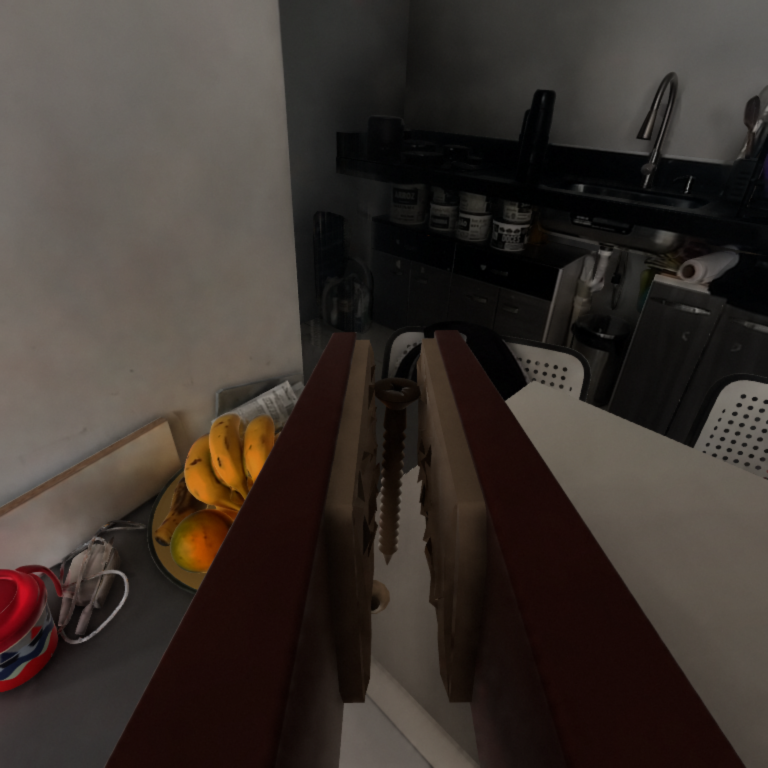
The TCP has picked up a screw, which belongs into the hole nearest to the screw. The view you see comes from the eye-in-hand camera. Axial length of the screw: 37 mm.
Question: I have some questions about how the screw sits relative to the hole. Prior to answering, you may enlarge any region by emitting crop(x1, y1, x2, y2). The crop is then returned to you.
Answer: crop(270, 420, 550, 700)
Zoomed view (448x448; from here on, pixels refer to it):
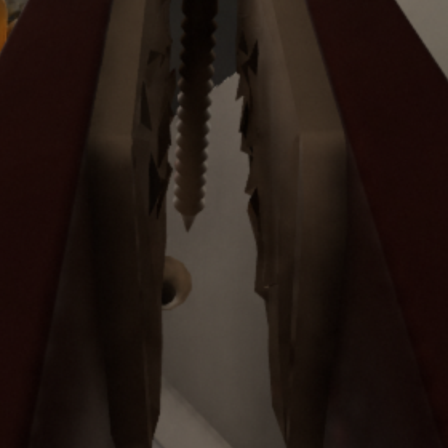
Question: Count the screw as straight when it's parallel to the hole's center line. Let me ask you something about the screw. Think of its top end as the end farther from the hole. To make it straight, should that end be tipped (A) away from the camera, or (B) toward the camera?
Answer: B
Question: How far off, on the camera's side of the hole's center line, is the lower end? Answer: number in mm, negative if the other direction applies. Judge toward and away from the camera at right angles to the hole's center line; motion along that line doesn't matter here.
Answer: 3.6
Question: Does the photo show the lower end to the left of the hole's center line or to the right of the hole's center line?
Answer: Right
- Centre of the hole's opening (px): (162, 282)
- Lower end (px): (187, 233)
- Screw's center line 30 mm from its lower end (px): (200, 9)
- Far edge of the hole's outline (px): (163, 259)
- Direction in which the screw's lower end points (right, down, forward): [-0.04, 0.89, 0.46]
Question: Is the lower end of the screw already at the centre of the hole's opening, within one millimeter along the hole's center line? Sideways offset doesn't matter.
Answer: No
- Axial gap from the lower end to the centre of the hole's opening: 14.9 mm
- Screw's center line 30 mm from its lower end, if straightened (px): (200, 26)
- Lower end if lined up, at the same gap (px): (164, 206)
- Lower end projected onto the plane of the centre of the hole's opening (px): (182, 309)
